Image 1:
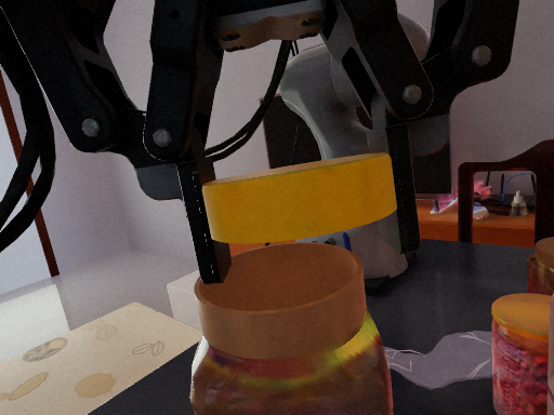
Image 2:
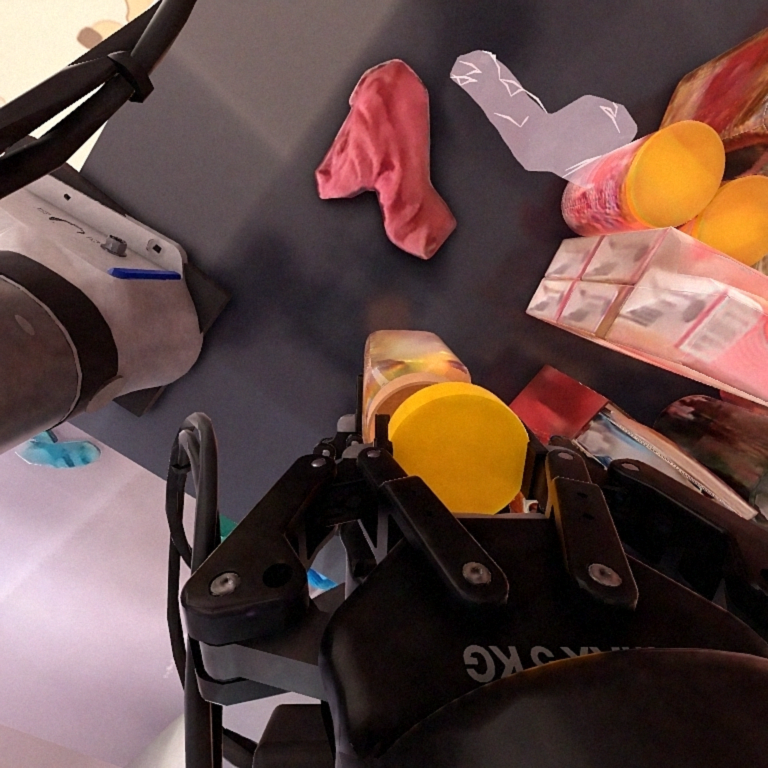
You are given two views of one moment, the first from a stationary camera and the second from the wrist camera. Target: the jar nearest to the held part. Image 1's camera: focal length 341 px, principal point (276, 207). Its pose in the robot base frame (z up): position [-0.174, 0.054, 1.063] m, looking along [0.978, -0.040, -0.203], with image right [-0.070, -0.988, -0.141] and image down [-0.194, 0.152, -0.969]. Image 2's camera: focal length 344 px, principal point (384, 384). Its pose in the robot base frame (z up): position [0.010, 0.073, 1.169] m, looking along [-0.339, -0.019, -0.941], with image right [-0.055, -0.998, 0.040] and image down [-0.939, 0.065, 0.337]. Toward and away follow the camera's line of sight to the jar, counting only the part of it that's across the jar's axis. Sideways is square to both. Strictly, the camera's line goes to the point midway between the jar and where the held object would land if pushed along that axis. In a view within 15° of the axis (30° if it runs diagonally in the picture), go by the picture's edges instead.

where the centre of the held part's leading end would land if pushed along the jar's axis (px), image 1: (307, 263)
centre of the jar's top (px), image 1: (277, 269)
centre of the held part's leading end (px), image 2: (450, 446)
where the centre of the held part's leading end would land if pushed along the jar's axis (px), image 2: (443, 429)
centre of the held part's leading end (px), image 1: (301, 216)
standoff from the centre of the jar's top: 1.60 cm
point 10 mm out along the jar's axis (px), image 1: (273, 240)

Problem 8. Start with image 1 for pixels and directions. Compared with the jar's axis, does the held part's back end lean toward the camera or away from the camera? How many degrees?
3.7° away

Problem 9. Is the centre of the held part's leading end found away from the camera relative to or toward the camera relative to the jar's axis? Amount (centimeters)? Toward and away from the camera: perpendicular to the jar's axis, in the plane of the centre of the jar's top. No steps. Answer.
0.21 cm away

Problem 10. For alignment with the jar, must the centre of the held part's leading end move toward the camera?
yes
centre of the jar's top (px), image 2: (422, 433)
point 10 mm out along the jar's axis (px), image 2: (425, 443)

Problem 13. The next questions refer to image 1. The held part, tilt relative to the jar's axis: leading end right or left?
right
